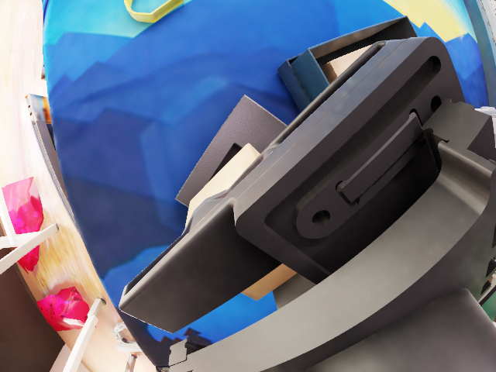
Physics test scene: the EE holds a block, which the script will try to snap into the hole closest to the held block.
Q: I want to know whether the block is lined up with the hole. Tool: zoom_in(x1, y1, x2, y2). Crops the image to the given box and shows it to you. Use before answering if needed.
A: zoom_in(150, 100, 320, 270)
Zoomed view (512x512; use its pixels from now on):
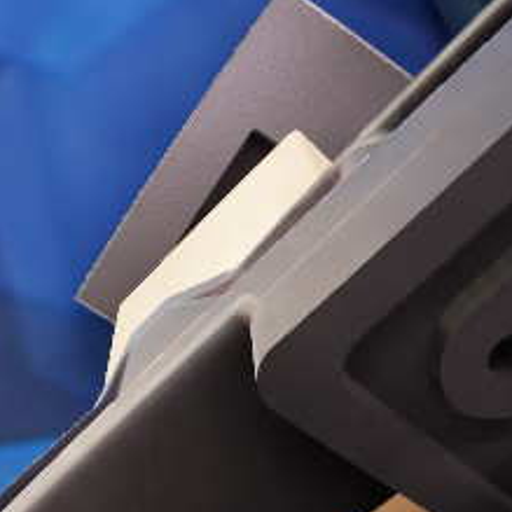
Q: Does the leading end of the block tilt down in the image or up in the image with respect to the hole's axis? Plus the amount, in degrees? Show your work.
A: Leading end at (291, 296)
10 mm back along its center line: (296, 317)
If it were straight, that would be at (297, 307)
The difference has a component of 10.1 px down in the image
At about 4.2 px/mm, that's 10.1 / 4.2 = 2.4 mm
Its rear end leans asin(2.4 / 10) = 14° that way, so its leading end points up in the image
Answer: Up, 14°
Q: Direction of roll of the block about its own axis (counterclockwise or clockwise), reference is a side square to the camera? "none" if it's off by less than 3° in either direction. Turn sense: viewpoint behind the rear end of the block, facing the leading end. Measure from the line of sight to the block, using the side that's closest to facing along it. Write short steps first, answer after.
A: Across its leading end, its midline runs from (207, 373) to (382, 212)
Square to the camera, that would run from (172, 326) to (410, 266)
So it's rolled about 32° counterclockwise
Answer: Counterclockwise
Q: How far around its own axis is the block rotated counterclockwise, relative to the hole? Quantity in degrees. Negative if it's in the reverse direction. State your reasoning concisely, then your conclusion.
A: Across its leading end, its midline runs from (207, 373) to (382, 212)
Matched to the hole, that would run from (222, 382) to (367, 199)
So it's rolled about 9° clockwise
Answer: -9
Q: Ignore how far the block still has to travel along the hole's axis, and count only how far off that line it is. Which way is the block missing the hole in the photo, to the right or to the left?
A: It's missing it to the left.
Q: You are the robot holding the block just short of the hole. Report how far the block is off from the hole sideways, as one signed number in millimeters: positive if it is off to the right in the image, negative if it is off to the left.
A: -3.3 mm
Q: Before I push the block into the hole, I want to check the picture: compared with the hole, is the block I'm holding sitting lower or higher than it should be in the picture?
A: higher
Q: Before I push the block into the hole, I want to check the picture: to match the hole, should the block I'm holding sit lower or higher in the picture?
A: lower
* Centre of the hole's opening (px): (279, 267)
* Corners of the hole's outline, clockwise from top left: (254, 127), (413, 237), (302, 396), (140, 298)
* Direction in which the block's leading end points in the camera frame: [-0.12, -0.43, 0.89]
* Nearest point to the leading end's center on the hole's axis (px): (304, 308)
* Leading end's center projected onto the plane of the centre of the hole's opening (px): (268, 257)
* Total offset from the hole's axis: 4.6 mm
